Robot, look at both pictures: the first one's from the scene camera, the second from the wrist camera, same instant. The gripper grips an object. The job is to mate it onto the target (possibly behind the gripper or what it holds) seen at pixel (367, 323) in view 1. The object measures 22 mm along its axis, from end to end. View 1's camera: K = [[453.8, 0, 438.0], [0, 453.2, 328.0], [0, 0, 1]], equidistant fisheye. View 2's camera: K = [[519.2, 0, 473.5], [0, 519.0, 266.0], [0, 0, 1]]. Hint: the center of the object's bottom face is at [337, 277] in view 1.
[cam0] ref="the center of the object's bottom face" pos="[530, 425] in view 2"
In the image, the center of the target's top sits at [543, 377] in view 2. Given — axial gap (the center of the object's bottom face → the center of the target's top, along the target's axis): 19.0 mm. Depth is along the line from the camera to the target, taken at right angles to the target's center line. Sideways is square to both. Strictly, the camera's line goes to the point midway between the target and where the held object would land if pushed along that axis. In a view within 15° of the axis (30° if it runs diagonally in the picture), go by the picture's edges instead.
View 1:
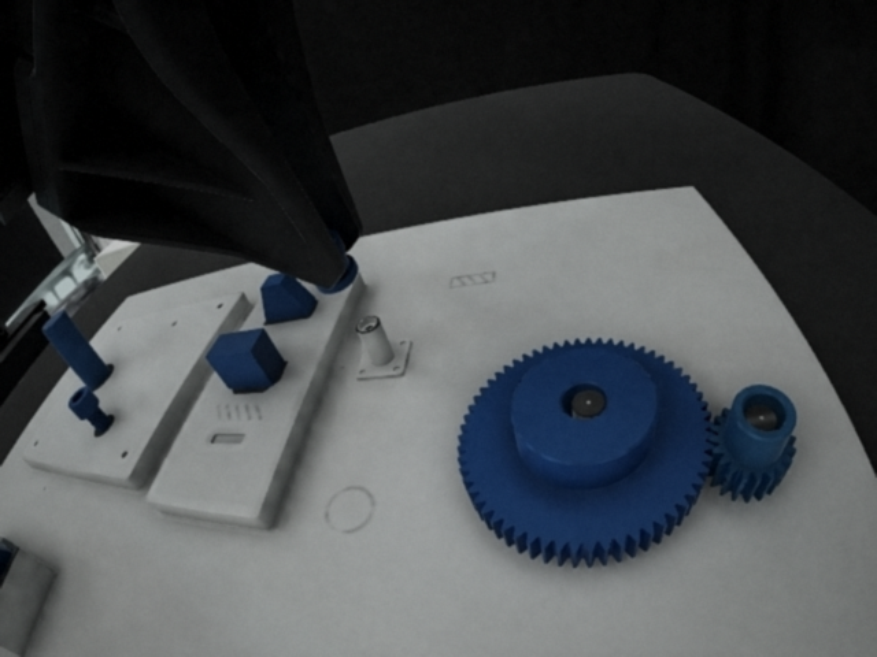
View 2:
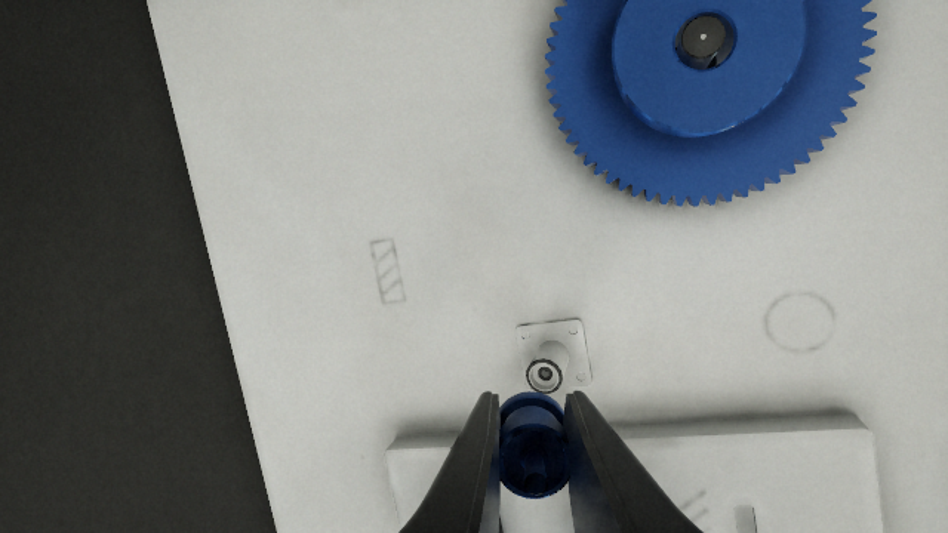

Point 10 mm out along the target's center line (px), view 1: [356, 299]
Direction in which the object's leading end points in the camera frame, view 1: [0.27, 0.59, 0.76]
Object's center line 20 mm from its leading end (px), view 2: [535, 478]
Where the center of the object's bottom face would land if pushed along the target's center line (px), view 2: [545, 389]
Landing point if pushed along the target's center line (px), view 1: [359, 324]
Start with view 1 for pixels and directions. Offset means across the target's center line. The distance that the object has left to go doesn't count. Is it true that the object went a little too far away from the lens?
Yes
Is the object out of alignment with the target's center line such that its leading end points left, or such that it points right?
Right
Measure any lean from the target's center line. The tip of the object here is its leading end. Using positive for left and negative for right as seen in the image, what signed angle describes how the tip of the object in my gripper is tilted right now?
-6°
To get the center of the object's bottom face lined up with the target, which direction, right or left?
Right
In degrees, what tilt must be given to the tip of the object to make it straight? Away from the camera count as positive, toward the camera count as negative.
-11°
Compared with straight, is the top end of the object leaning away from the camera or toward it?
Toward
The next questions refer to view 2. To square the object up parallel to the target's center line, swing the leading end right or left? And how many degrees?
Right, 11 deg
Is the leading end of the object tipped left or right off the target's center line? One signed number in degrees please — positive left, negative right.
11
